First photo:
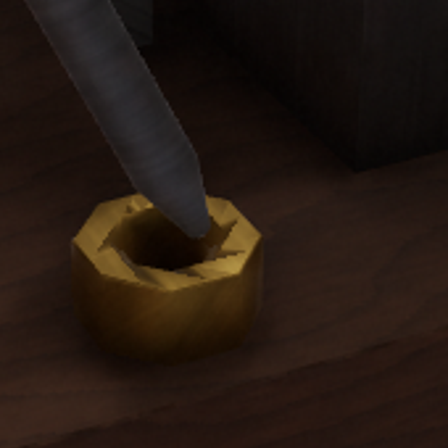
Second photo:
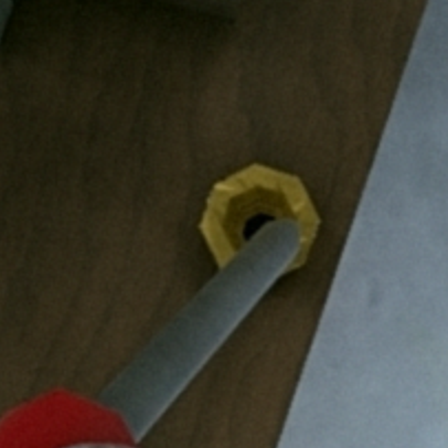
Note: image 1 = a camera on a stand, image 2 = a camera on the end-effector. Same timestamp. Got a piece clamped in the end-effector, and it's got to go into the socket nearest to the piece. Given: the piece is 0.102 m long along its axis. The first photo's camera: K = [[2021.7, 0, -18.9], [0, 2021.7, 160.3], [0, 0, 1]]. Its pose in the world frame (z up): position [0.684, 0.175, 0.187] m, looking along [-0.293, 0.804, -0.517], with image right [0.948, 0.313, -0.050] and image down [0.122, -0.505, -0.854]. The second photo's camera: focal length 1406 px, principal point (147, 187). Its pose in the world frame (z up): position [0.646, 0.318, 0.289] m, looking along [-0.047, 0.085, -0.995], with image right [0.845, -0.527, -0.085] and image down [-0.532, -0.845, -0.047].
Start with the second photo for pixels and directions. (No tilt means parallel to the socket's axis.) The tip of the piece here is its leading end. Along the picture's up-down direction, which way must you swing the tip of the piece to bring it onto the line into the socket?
Downward
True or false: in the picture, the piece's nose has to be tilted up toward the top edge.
False
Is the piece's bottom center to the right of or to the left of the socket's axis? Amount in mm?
5 mm right
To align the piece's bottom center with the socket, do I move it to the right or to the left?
left
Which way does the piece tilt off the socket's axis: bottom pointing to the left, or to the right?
right
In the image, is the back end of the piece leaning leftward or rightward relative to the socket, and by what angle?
Leftward, 17°
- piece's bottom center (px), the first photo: (201, 232)
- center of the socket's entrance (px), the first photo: (166, 237)
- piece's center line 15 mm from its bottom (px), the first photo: (124, 99)
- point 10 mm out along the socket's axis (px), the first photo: (166, 141)
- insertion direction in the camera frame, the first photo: [0.05, 0.85, 0.52]
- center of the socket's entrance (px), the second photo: (259, 223)
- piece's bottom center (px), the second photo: (292, 225)
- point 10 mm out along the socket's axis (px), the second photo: (258, 221)
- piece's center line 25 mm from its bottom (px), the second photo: (238, 286)
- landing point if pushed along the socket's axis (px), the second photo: (292, 226)
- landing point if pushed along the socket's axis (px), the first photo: (200, 260)
